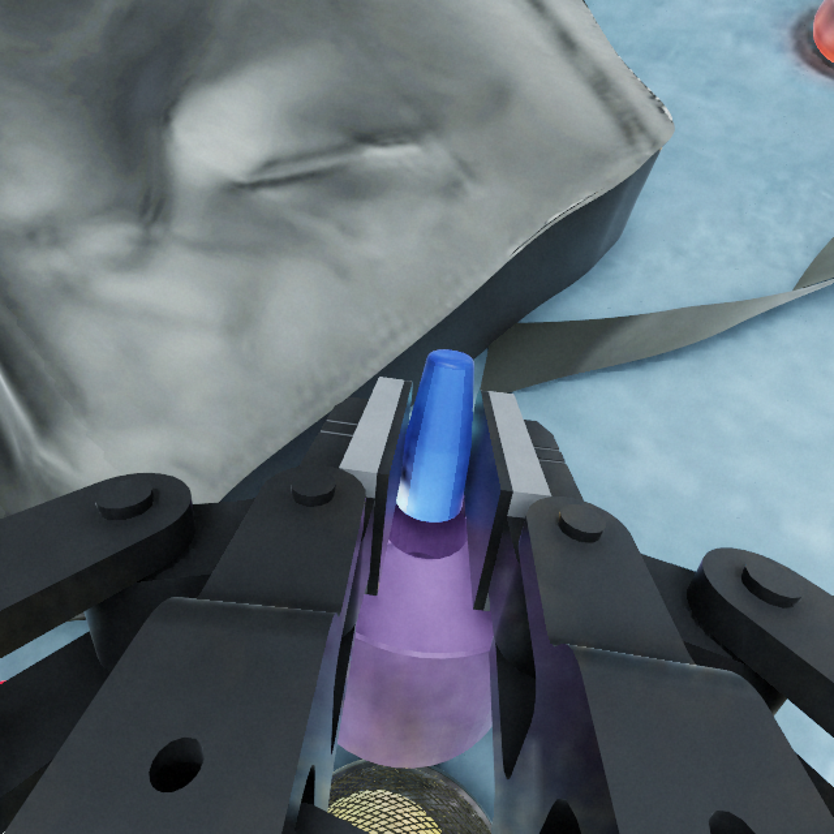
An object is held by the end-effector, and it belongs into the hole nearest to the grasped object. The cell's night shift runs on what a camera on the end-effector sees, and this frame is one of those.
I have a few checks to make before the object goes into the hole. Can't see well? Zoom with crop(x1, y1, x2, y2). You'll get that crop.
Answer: crop(290, 310, 600, 620)
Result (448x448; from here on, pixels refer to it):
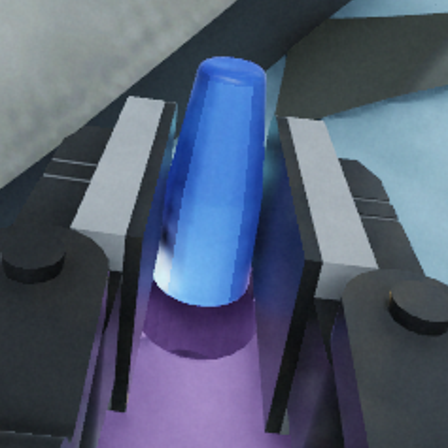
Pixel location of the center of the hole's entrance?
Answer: (196, 309)
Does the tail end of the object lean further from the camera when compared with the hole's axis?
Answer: Yes
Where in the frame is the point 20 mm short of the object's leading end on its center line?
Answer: (219, 158)
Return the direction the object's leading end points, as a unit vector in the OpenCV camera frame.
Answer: [-0.12, 0.90, 0.41]
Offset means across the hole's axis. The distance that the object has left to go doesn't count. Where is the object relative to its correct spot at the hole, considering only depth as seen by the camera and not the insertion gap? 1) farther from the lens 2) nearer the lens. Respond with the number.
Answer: 1
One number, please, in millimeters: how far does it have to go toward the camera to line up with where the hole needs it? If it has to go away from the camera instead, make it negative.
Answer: +2.6 mm
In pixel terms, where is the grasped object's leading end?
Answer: (200, 277)
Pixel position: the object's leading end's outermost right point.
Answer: (248, 286)
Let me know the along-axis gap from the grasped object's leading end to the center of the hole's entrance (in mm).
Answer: 4.0
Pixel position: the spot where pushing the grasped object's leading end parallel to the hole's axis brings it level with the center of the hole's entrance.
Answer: (197, 296)
